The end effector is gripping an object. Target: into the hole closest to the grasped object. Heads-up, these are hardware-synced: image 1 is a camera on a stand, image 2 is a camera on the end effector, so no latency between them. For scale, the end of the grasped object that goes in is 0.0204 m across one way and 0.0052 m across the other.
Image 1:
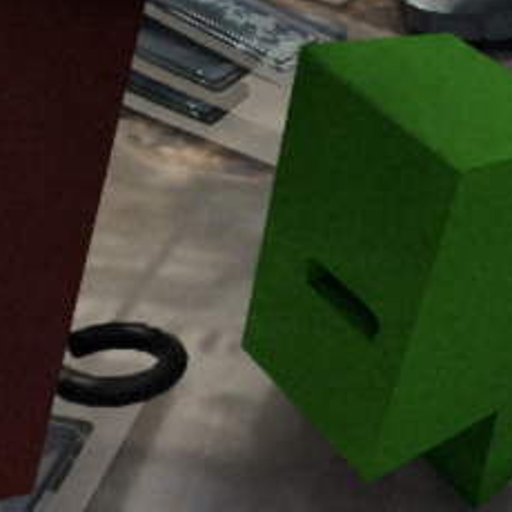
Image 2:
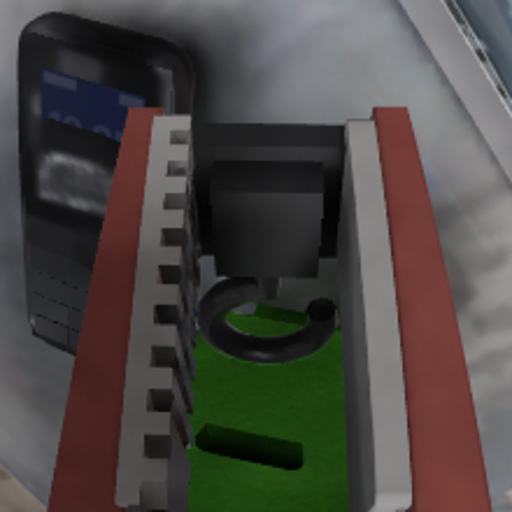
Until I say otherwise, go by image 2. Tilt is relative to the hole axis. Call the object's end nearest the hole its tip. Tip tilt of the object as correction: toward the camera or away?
As correction, the tip should be tilted 2° toward the camera.
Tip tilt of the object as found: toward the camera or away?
As found, the tip is tilted 2° away from the camera.
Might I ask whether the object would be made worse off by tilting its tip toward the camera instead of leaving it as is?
No
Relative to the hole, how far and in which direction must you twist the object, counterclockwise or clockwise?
Twist it 13° clockwise.
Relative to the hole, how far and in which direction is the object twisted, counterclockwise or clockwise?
It's twisted 13° counterclockwise.
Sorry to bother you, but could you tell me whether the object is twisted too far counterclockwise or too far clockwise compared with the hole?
Counterclockwise
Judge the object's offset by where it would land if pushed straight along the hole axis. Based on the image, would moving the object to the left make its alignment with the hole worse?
No
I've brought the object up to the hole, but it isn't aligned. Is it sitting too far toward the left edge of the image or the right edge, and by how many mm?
The right edge, 3.2 mm
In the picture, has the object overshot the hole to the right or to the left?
It has overshot to the right.
